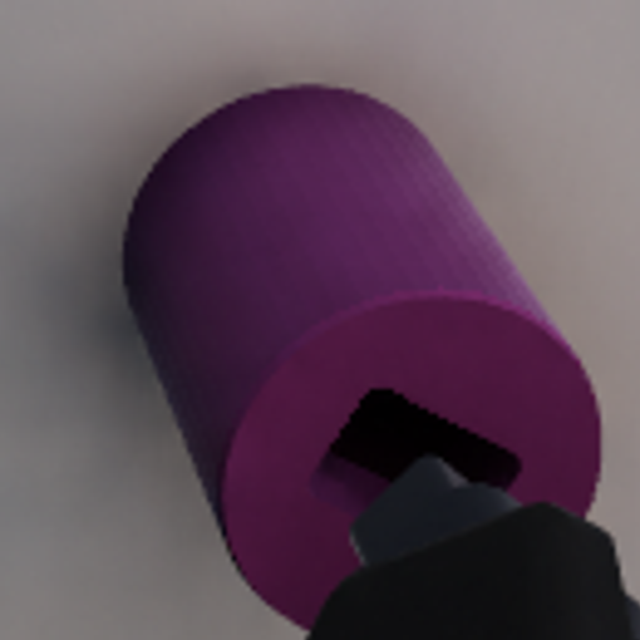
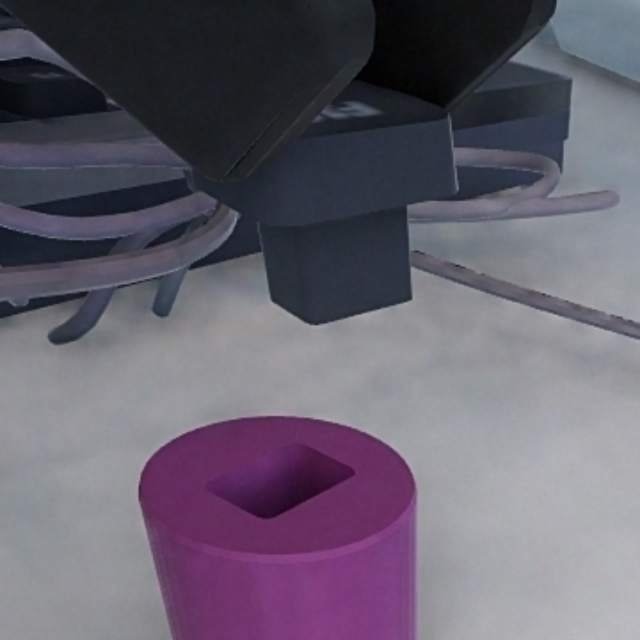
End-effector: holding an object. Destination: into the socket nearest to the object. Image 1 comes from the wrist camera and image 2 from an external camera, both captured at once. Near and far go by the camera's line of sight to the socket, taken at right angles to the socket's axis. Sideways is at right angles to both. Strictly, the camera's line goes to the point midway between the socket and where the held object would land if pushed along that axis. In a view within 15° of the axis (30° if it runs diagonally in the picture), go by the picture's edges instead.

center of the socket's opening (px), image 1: (415, 475)
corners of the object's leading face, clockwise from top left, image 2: (265, 297), (371, 272), (417, 299), (312, 327)
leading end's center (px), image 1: (445, 540)
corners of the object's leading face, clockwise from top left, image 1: (341, 532), (428, 448), (547, 547), (462, 629)
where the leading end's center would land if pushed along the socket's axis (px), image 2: (352, 469)
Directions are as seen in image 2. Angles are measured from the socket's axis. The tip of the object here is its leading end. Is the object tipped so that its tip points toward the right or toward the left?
Its tip points toward the right.
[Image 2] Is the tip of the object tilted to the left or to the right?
The tip is tilted to the right.
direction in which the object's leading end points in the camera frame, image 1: [-0.24, -0.34, 0.91]
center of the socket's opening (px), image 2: (282, 478)
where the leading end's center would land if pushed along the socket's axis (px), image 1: (368, 395)
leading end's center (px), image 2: (343, 298)
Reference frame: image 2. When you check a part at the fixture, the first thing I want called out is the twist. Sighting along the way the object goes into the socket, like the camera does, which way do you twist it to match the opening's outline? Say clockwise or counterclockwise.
counterclockwise
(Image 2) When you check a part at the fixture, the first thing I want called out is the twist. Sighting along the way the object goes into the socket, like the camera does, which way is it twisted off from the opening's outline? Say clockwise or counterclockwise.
clockwise
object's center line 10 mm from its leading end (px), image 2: (324, 136)
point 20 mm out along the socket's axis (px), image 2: (250, 197)
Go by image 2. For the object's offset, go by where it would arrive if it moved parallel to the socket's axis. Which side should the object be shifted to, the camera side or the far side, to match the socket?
The camera side, 1.4 mm.
